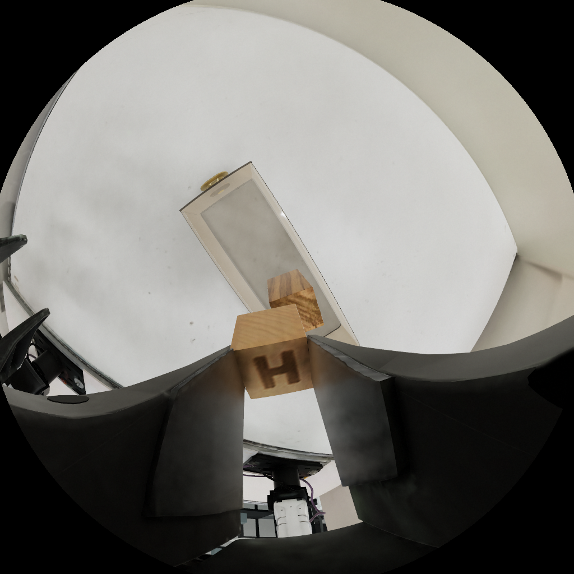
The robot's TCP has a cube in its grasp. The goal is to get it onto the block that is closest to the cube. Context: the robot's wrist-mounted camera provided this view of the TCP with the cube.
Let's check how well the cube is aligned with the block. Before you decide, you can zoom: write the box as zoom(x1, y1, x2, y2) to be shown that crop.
zoom(160, 240, 360, 440)
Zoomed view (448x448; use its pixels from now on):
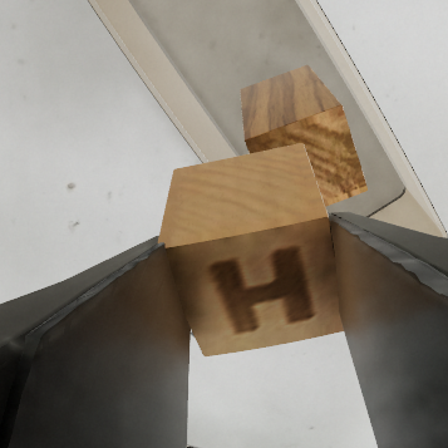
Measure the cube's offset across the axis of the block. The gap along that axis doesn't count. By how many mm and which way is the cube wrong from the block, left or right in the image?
17.1 mm left
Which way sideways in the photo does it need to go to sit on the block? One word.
right
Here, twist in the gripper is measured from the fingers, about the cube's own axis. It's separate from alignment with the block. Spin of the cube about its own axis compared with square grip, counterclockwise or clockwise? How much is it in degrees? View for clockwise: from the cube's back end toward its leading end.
6 deg counterclockwise
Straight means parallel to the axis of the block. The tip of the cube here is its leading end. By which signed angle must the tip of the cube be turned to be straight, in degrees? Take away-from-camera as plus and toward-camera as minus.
+4°
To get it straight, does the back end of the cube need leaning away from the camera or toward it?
Toward the camera
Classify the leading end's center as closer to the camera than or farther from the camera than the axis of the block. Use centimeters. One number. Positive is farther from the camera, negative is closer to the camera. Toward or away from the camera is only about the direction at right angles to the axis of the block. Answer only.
-0.49
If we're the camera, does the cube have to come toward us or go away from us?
away from us
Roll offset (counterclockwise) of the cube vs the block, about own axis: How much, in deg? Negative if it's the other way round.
-8
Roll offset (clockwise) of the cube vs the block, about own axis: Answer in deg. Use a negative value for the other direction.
8
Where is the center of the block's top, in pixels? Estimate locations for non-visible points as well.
[309, 167]
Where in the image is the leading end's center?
[251, 210]
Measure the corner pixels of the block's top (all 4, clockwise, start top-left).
[243, 140], [342, 103], [369, 191], [278, 224]
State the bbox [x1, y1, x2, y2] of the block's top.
[243, 103, 369, 224]
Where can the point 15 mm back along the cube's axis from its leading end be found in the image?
[254, 249]
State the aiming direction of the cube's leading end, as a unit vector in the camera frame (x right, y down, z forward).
[-0.11, -0.34, 0.93]
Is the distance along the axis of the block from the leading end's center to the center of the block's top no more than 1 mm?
no
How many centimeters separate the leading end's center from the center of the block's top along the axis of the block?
2.55 cm
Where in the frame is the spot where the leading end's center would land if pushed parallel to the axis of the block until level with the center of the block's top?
[247, 166]
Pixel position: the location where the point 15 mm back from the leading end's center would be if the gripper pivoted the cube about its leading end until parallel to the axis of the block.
[255, 245]
